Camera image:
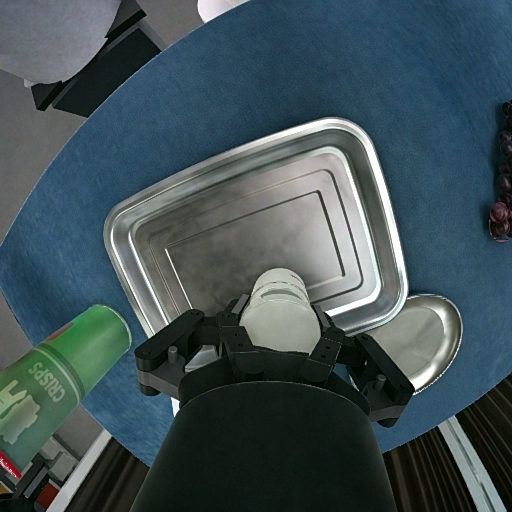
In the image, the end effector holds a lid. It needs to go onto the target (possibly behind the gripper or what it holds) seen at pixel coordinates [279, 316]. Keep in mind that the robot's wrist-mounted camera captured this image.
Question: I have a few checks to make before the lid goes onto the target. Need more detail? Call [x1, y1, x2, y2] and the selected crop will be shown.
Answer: [230, 280, 340, 390]
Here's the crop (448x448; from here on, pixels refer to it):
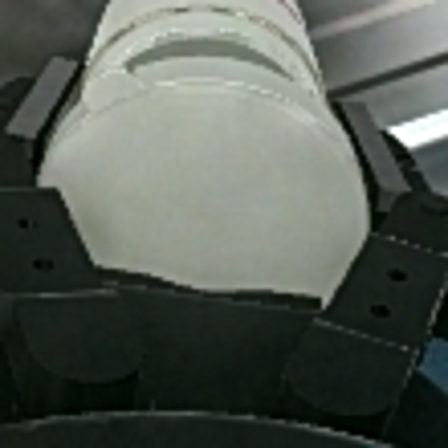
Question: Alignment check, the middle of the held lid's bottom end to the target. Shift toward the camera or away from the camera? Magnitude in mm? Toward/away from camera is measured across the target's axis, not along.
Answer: 2.0 mm toward
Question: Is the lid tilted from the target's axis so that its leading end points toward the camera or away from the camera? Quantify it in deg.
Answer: 1° away
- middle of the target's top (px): (199, 147)
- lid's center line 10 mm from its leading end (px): (198, 236)
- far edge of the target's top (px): (196, 254)
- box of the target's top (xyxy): [72, 28, 327, 254]
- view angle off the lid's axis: 30°
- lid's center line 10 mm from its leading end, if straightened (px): (198, 237)
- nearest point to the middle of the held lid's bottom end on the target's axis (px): (198, 194)
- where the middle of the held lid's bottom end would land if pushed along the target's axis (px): (200, 157)
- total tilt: 1°
